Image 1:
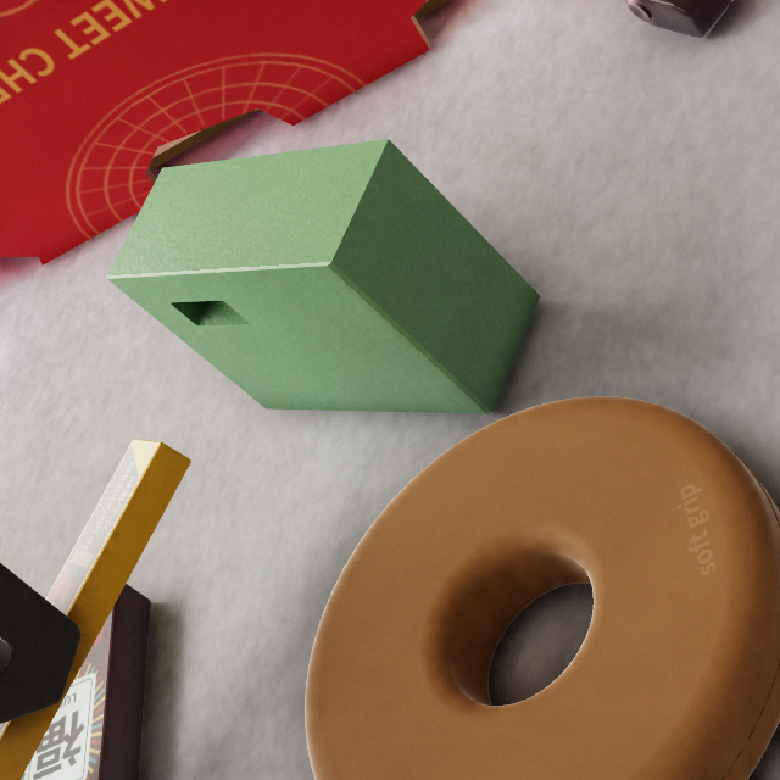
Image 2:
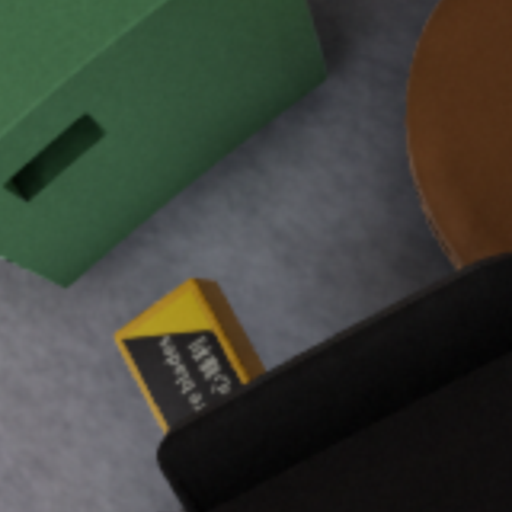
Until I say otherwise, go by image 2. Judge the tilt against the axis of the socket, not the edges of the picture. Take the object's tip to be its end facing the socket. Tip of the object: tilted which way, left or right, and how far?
8° to the right
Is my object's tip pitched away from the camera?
No.
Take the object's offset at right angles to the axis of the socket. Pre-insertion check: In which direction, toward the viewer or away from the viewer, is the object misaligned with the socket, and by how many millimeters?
Away from the viewer, 4.7 mm
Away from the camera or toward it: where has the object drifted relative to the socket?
Away from it
